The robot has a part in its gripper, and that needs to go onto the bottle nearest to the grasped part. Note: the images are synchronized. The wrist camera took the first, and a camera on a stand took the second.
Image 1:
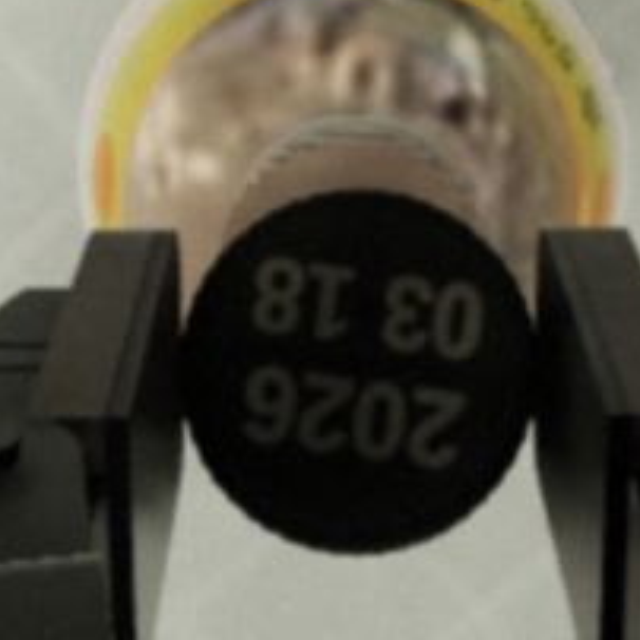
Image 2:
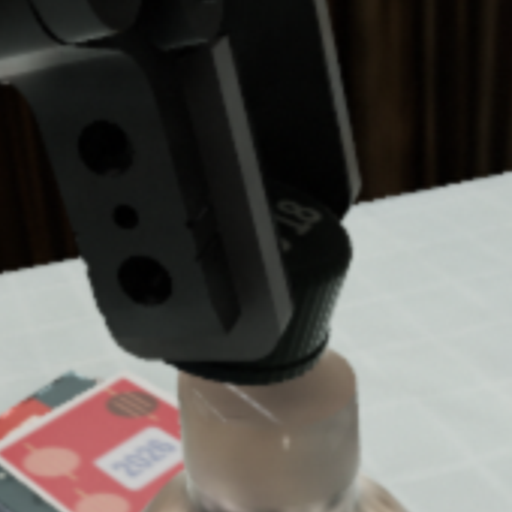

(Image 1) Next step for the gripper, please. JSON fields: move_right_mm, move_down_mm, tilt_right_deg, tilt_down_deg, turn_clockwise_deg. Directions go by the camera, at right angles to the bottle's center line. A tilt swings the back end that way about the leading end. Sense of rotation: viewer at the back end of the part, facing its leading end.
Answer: {"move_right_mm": -0.3, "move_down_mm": -6.3, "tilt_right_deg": 0, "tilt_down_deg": 18, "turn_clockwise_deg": 0}

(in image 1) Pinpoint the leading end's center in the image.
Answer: (358, 373)

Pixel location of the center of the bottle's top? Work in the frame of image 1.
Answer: (354, 278)

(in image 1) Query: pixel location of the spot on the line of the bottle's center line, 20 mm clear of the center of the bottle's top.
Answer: (355, 331)

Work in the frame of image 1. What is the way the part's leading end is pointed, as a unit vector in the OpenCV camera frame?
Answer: [-0.02, 0.20, 0.98]

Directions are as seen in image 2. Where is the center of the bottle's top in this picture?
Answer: (264, 378)

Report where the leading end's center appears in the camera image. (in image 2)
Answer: (216, 315)

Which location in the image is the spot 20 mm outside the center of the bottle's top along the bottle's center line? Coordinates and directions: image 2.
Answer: (257, 256)

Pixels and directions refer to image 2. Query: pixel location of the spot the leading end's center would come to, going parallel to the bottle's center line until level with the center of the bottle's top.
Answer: (221, 373)

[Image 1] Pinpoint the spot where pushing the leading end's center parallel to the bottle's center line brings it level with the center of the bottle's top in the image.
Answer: (357, 344)

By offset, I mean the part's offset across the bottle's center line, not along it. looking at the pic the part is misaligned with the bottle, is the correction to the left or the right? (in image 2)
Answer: to the right

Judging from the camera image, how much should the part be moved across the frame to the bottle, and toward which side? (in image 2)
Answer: 6.0 mm toward the right

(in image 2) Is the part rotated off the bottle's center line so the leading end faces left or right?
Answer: left

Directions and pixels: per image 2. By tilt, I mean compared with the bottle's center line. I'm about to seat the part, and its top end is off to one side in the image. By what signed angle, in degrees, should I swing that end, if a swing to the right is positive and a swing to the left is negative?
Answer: -17°

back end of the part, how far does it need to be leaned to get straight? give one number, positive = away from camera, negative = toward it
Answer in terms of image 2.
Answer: +6°
